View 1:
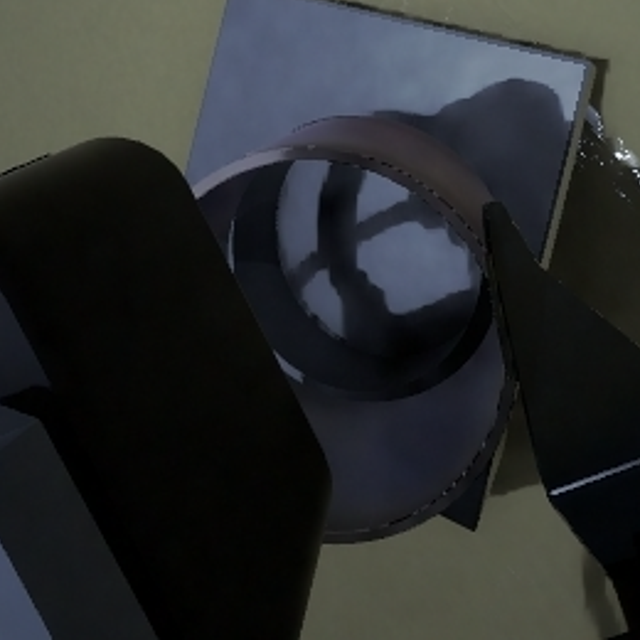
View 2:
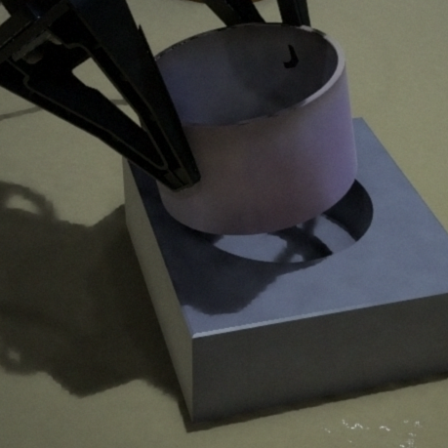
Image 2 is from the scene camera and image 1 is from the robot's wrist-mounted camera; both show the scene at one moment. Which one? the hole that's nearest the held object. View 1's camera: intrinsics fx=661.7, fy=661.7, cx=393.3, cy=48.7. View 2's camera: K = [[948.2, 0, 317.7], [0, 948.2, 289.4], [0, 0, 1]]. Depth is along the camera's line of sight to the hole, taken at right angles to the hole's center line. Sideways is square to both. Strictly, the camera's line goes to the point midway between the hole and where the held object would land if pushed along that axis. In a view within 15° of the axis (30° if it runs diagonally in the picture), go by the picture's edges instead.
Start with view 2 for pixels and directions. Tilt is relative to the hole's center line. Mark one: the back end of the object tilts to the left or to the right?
left
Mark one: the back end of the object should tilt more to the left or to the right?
right
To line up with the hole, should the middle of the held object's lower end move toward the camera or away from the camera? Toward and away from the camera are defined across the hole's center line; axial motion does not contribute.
Away
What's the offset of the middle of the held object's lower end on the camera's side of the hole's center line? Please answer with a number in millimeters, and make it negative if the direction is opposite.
7.1
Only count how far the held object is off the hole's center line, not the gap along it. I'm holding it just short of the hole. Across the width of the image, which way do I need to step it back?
To the right.
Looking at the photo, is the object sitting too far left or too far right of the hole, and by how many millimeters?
Too far left, 8.8 mm
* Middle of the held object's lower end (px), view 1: [360, 264]
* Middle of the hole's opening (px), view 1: [348, 250]
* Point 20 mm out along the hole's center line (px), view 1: [320, 266]
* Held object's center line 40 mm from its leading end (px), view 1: [322, 329]
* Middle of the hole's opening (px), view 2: [278, 202]
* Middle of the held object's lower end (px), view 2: [258, 175]
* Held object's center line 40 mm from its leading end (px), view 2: [241, 88]
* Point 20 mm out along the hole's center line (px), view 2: [280, 163]
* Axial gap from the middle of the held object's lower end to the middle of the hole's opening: 18.2 mm
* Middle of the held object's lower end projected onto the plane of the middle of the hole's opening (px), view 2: [257, 211]
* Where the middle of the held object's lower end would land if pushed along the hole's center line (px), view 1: [383, 250]
